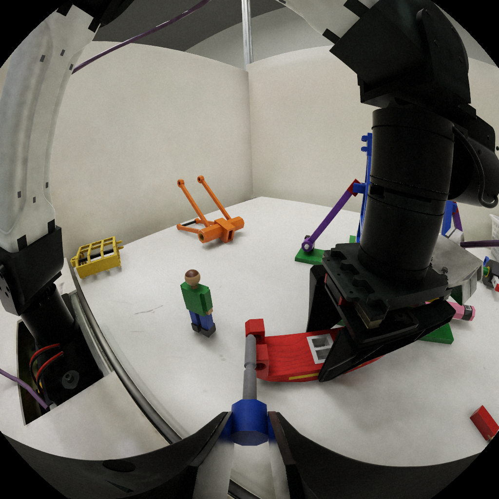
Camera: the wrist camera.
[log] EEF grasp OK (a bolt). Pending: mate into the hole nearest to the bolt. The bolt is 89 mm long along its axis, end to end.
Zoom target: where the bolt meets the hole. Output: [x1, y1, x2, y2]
[190, 290, 290, 390]
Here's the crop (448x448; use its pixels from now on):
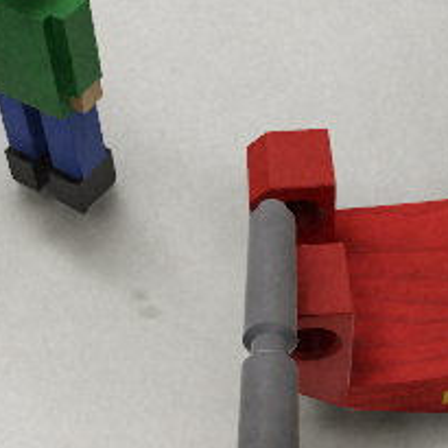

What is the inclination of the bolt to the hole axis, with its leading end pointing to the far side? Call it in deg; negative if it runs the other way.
15

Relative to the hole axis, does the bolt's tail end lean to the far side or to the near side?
near side

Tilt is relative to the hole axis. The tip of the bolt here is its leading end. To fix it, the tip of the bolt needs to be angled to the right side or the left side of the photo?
It needs to be angled to the left side.

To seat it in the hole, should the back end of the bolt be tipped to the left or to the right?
right

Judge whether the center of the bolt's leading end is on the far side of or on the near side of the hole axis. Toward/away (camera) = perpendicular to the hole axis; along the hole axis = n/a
near side

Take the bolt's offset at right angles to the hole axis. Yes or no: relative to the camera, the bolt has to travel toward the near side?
No

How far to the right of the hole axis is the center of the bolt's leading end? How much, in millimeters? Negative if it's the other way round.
-4.5

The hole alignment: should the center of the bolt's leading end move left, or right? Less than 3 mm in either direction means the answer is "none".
right
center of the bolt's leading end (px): [272, 209]
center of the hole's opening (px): [297, 216]
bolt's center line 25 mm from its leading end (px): [270, 301]
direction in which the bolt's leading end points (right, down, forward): [0.01, -0.22, 0.98]
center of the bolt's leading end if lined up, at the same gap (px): [300, 240]
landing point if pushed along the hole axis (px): [270, 185]
